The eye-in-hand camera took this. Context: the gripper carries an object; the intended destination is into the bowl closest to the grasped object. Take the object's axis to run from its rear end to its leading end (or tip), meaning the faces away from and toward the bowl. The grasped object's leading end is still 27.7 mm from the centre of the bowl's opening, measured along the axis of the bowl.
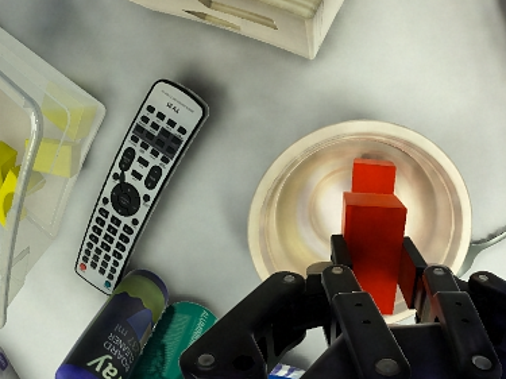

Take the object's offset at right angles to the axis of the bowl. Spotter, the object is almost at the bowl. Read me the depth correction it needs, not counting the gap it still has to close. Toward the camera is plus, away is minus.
-10.4 mm
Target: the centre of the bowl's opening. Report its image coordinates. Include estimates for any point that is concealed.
[363, 239]
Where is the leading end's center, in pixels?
[365, 243]
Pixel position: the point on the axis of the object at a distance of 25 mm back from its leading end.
[370, 261]
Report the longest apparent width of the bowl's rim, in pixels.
205 px
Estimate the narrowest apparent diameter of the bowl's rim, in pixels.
186 px
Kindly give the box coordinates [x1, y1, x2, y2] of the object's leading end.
[337, 191, 395, 289]
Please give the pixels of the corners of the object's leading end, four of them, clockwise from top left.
[343, 191], [395, 194], [384, 289], [337, 288]
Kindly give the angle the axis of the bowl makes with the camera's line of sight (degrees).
26°
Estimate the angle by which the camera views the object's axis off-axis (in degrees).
22°
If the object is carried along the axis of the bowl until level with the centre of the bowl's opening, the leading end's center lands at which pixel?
[359, 225]
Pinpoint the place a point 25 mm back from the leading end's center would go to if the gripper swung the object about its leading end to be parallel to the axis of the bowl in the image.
[372, 264]
